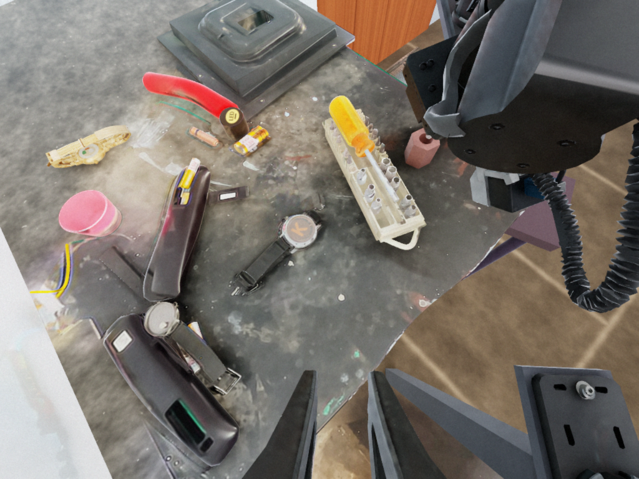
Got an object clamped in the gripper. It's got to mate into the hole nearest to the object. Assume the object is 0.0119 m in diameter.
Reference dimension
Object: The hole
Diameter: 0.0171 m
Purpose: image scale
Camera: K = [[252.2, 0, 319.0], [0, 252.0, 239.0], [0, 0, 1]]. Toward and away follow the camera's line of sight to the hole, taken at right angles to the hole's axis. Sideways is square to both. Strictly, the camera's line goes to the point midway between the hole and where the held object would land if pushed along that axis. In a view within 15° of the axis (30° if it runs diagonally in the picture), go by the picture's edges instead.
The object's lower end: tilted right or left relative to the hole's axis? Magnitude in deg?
Unclear from this view: somewhere between 17 deg left and 14 deg right. I'd look again from closer, or from another side.
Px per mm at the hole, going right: 0.8
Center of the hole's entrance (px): (426, 138)
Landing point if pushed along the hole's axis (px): (426, 141)
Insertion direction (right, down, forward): [0.04, 0.36, 0.93]
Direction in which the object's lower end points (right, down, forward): [0.03, 0.07, 1.00]
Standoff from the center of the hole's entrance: 8.0 mm

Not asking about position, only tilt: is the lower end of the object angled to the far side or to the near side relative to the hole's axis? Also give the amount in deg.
Can't tell exactly from this view: probably between 11 deg to the far side and 42 deg to the far side. A closer look or another angle would help.

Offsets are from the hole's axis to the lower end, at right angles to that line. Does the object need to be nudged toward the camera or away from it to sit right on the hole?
Away from it
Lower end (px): (428, 136)
